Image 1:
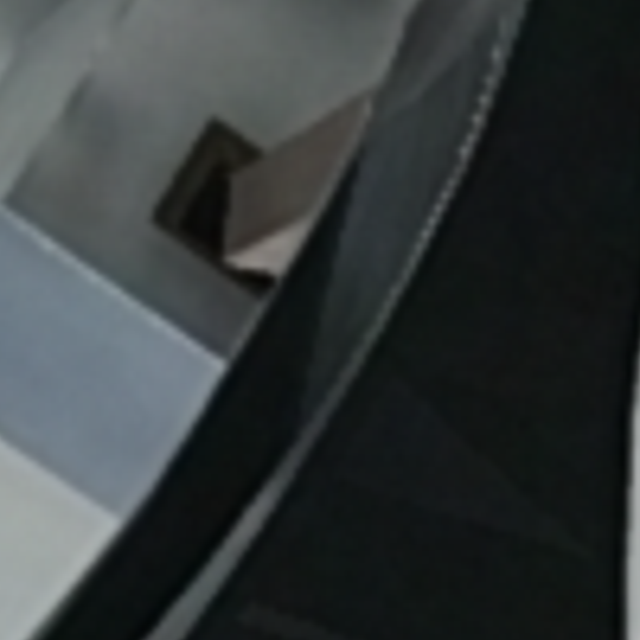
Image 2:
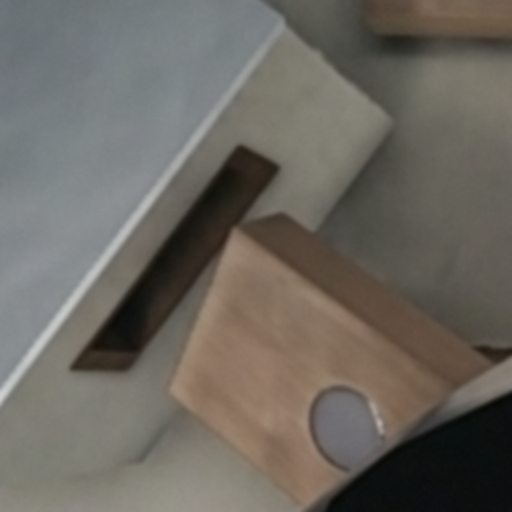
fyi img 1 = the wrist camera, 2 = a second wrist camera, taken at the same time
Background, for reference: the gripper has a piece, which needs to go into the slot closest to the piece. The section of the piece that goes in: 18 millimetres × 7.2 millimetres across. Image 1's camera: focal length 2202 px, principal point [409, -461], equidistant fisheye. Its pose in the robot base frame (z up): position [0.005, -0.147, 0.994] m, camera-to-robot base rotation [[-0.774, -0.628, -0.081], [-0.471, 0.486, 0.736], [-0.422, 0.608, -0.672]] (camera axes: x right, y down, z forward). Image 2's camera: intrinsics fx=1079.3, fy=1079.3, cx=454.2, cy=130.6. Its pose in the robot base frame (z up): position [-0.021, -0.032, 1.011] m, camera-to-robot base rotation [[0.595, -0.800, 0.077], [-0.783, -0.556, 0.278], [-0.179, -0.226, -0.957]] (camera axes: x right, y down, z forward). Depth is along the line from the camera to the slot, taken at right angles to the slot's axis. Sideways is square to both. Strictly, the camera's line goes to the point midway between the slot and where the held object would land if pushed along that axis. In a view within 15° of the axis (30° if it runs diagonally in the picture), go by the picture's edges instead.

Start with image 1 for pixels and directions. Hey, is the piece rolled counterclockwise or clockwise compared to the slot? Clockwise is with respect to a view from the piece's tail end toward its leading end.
Counterclockwise
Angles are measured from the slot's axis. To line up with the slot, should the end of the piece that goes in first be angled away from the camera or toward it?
toward
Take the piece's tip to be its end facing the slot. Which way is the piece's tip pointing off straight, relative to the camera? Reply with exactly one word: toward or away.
away
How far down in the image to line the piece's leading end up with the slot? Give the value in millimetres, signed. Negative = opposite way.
-0.1
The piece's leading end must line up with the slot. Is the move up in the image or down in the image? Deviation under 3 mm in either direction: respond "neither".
neither
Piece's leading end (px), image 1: [334, 238]
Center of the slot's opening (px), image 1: [301, 253]
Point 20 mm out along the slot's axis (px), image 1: [421, 191]
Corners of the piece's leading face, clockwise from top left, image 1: [230, 173], [442, 213], [435, 301], [220, 263]
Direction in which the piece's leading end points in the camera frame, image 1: [-0.40, 0.46, 0.79]
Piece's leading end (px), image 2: [223, 300]
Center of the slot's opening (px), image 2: [180, 262]
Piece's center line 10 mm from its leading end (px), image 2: [307, 365]
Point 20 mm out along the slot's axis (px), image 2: [348, 401]
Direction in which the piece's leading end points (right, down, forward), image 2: [-0.79, -0.50, 0.35]
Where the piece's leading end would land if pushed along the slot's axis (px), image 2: [179, 264]
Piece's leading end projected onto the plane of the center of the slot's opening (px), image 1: [303, 254]
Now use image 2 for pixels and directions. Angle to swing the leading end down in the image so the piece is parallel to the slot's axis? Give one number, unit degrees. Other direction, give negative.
-2
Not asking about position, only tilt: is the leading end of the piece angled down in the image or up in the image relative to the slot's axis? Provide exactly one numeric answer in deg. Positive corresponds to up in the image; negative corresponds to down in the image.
-2
